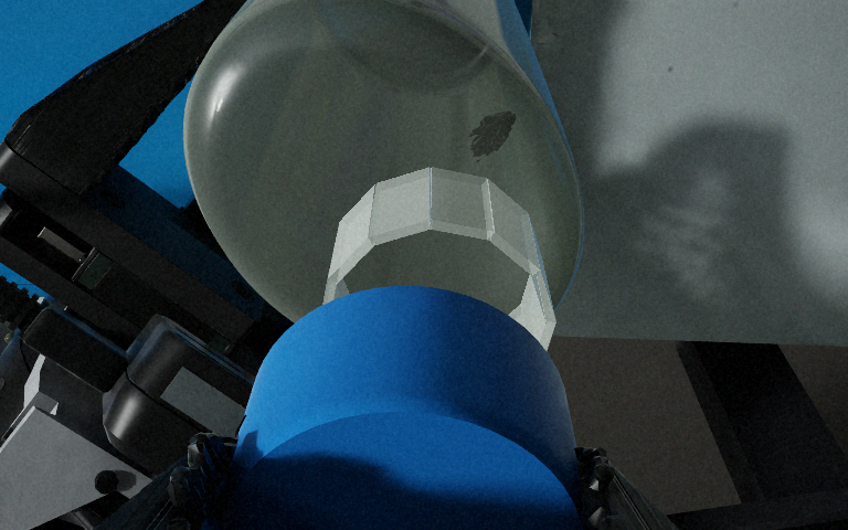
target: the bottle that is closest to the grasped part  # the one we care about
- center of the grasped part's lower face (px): [409, 424]
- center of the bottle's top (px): [436, 327]
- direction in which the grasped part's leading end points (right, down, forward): [0.02, -0.47, 0.88]
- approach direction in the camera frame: [0.01, -0.47, 0.88]
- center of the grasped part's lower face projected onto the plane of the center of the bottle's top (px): [412, 338]
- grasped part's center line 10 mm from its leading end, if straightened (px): [407, 481]
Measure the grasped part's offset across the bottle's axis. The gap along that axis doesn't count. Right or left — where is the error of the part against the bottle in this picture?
Left
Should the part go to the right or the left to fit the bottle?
It should go to the right.
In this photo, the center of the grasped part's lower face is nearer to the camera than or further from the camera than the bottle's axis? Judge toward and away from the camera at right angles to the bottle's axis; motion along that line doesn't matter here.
further
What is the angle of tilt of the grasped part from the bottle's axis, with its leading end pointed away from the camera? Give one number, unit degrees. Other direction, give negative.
0
